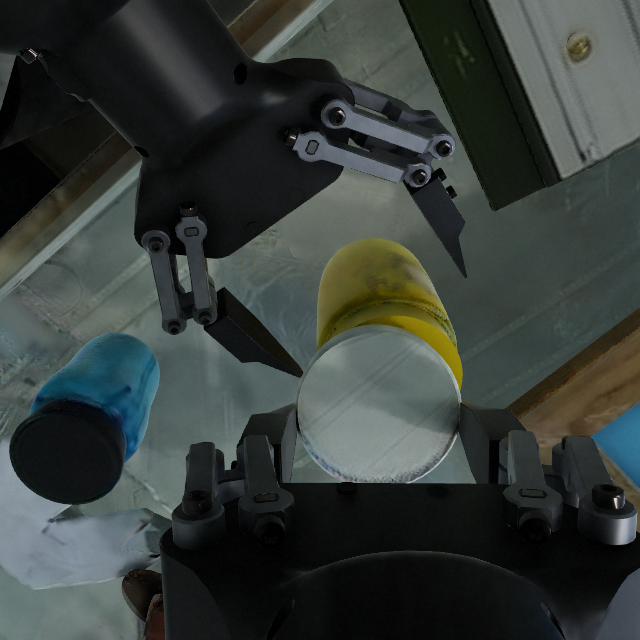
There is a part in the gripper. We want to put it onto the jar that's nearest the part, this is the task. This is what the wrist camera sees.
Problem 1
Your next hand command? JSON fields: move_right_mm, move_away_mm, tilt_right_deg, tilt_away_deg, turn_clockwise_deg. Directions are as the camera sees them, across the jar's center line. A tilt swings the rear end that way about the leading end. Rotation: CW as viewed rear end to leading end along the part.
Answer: {"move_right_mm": 7.3, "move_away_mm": -2.9, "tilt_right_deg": 0, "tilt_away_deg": 13, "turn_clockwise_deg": 0}
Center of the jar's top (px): (392, 379)
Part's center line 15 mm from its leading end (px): (377, 411)
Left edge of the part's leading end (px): (301, 410)
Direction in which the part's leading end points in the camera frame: [0.05, -0.18, 0.98]
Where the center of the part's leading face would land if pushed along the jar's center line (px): (374, 389)
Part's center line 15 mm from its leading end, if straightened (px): (378, 420)
